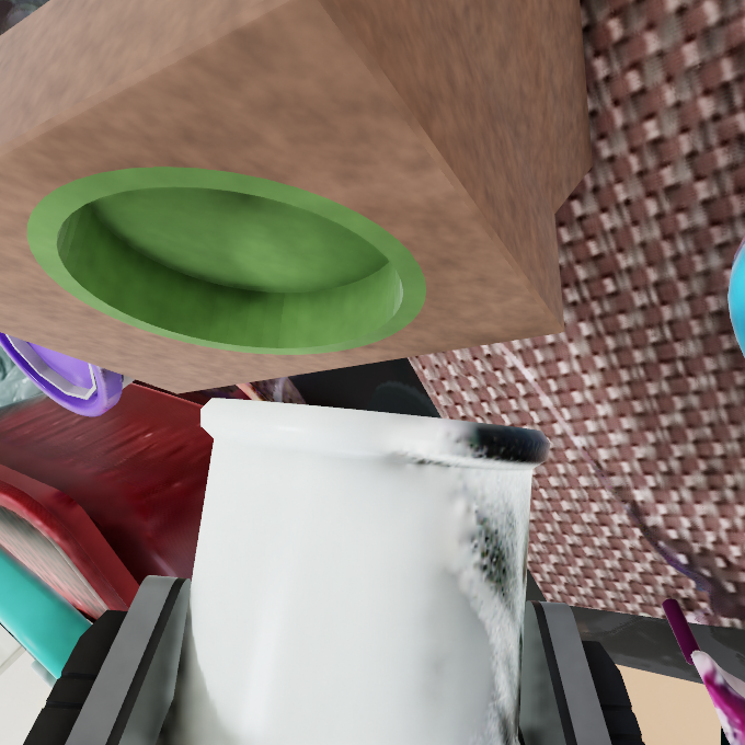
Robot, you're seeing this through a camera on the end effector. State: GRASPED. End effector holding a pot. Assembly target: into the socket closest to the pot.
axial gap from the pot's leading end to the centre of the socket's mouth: 25 mm
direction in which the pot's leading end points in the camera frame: [0.10, -0.98, 0.18]
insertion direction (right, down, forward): [0.04, -0.91, 0.41]
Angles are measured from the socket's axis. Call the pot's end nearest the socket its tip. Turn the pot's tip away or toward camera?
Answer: away
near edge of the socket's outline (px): (225, 189)
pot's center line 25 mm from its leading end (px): (363, 551)
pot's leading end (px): (377, 415)
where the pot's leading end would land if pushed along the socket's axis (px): (383, 302)
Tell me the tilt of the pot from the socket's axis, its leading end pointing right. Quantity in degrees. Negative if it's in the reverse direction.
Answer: 1
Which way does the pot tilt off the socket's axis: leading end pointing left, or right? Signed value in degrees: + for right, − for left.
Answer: 1
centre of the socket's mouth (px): (239, 288)
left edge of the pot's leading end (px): (205, 398)
